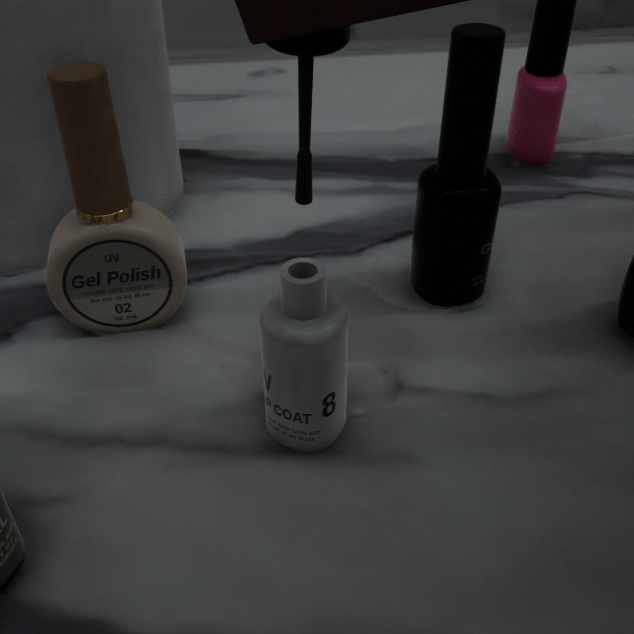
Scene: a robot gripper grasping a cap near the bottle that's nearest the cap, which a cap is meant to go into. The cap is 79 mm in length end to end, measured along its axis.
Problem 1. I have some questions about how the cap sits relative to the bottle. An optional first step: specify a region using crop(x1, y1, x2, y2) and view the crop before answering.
crop(180, 40, 430, 290)
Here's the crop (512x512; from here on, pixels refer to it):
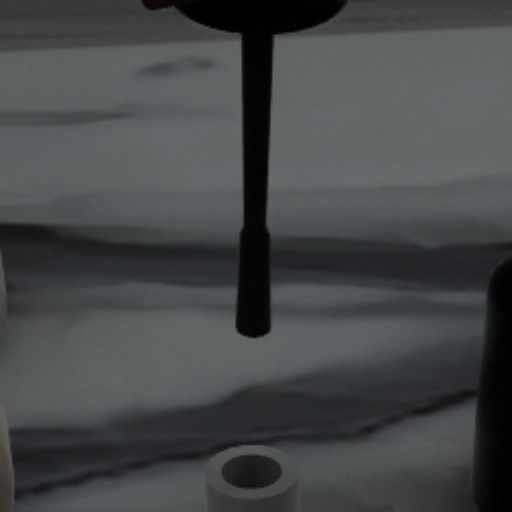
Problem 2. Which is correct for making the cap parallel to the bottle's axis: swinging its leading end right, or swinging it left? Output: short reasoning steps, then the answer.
Leading end at [253, 327]
30 mm back along its center line: [257, 72]
If it were straight, that would be at [247, 57]
The difference has a component of 8.8 px right
At about 10.29 px/mm, that's 8.8 / 10.29 = 0.9 mm
Its back end leans asin(0.9 / 30) = 2° that way, so its leading end points left
Answer: Right
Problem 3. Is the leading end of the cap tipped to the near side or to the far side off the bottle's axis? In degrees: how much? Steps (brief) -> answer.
If it were straight, the cap would be seen about 61° from end-on
It's seen about 54° from end-on
Its back end leans 61 - 54 = 7° to the near side, so its leading end points to the far side
Answer: Far side, 7°
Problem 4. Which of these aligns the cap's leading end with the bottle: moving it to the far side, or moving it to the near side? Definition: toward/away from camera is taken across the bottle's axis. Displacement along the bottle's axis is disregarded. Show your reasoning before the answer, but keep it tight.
Leading end at [253, 327], bottle at [251, 471]
Gap along the axis ≈ 18.0 mm
Pushed straight in, it lands at [256, 461]
Its miss has a component of 9.5 px to the far side
Scale that way ≈ 4.8 px/mm
Offset = 9.5 / 4.8 = 2.0 mm
Answer: Near side
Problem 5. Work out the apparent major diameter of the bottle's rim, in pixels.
62 px
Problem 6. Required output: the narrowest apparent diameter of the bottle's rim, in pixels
35 px
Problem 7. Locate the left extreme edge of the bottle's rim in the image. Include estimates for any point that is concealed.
[220, 472]
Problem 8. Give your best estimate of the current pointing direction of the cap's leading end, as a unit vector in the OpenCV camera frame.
[-0.02, 0.71, 0.71]
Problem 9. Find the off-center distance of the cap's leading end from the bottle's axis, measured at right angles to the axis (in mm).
2.1 mm
